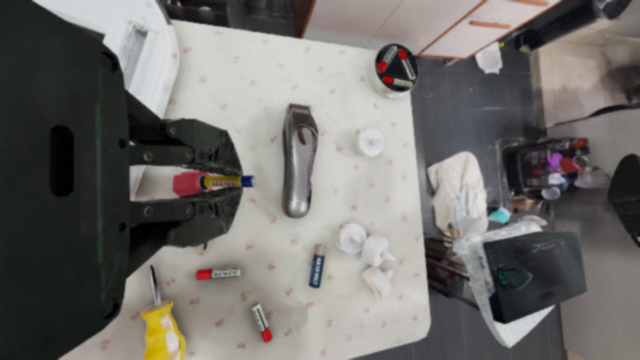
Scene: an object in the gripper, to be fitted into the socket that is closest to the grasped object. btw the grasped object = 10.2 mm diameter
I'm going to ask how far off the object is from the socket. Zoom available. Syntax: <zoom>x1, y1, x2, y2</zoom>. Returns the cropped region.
<zoom>180, 120, 280, 220</zoom>
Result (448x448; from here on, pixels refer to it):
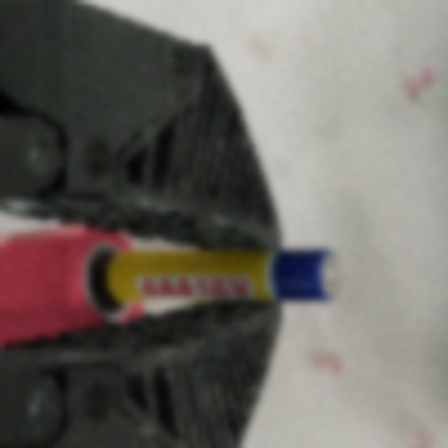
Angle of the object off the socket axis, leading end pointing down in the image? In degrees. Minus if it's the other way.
-6
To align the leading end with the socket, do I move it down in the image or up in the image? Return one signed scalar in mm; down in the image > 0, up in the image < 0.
0.6
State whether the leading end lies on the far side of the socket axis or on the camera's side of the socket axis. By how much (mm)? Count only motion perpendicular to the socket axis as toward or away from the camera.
camera's side, 1.6 mm
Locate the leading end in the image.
[122, 276]
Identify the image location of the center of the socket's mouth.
[109, 281]
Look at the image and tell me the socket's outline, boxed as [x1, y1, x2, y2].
[87, 249, 130, 313]
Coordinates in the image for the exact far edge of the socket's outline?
[129, 278]
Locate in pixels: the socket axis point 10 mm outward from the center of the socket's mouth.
[156, 275]
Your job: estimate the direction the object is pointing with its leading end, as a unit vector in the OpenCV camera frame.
[-0.98, 0.01, 0.18]
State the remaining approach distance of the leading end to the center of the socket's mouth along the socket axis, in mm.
3.9 mm
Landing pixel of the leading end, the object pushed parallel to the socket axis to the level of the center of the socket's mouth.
[104, 278]
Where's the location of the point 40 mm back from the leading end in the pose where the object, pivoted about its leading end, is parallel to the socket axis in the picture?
[314, 251]
